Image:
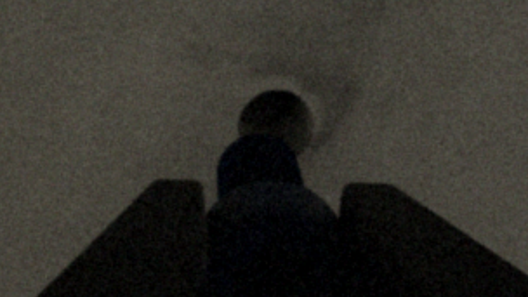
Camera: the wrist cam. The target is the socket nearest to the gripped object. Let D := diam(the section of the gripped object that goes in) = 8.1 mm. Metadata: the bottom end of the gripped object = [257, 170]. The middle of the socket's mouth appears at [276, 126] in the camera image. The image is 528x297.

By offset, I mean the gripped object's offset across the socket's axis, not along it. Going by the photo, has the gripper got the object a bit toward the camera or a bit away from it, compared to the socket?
A bit toward the camera, 5.3 mm.
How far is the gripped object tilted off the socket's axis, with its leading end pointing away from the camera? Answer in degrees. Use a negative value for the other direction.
2
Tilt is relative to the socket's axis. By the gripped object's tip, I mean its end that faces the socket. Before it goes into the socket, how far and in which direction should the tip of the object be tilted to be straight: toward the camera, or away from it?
2° toward the camera
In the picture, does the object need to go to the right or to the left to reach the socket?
It needs to go to the right.
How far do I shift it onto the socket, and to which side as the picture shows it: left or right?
3.5 mm to the right
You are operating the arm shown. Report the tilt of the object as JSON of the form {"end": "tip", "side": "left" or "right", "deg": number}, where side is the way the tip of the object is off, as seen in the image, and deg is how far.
{"end": "tip", "side": "right", "deg": 3}
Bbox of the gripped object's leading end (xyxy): [216, 131, 298, 209]
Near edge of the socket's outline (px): [264, 92]
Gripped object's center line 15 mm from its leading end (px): [266, 227]
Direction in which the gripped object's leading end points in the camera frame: [-0.03, -0.21, 0.98]
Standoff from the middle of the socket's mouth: 25.6 mm
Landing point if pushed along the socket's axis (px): [233, 97]
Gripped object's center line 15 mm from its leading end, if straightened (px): [276, 228]
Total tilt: 3°
